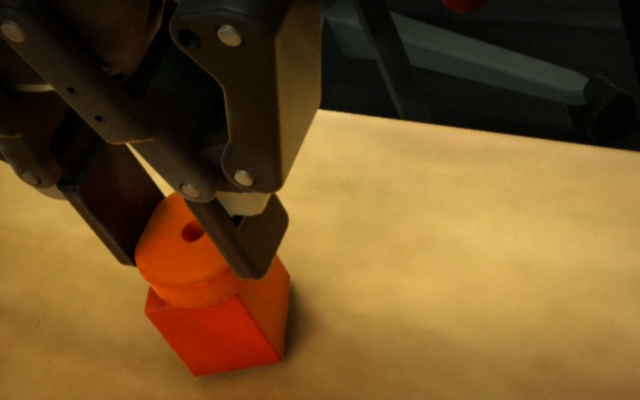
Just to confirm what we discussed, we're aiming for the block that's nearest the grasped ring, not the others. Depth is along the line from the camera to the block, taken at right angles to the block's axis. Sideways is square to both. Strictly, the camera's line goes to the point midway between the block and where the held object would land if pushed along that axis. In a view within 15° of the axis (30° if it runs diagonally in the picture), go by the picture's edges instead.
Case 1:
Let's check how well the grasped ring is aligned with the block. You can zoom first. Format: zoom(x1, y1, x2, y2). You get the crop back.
zoom(160, 110, 430, 380)
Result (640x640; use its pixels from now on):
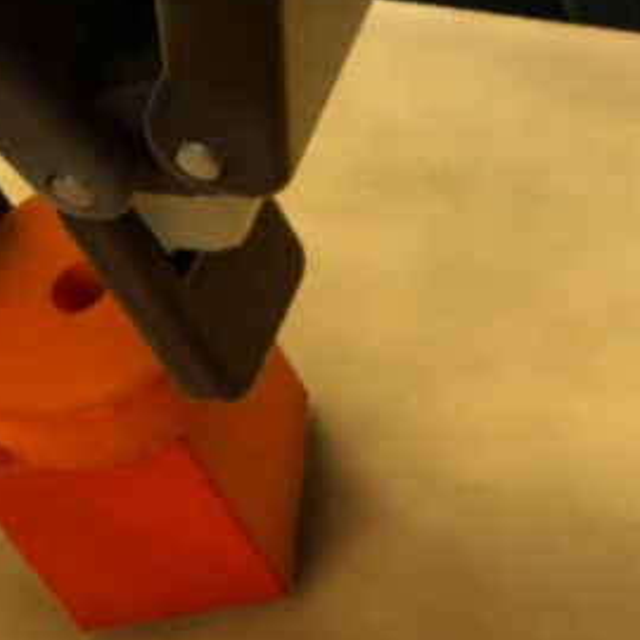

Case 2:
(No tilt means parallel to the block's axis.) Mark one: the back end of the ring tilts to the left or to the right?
left

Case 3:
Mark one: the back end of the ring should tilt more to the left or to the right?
right

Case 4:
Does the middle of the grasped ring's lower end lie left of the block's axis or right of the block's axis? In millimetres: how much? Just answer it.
Right, 4.1 mm

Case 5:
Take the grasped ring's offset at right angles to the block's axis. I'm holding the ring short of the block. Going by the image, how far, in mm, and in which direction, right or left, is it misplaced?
4.1 mm, right

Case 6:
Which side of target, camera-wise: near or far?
Near.

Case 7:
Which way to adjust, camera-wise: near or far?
Far.

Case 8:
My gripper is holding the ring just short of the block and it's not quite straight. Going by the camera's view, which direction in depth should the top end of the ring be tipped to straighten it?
Away from the camera

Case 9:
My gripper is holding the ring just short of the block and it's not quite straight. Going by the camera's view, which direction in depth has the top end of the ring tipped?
Toward the camera

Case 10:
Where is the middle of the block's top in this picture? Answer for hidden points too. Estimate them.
(86, 349)

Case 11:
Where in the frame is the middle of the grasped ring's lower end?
(120, 336)

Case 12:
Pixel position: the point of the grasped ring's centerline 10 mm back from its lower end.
(83, 287)

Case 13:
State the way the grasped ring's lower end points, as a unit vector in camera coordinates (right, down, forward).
[0.36, 0.60, 0.72]

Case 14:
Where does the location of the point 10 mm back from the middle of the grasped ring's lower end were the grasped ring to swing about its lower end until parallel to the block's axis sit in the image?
(84, 281)

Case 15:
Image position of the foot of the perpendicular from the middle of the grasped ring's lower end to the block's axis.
(80, 339)
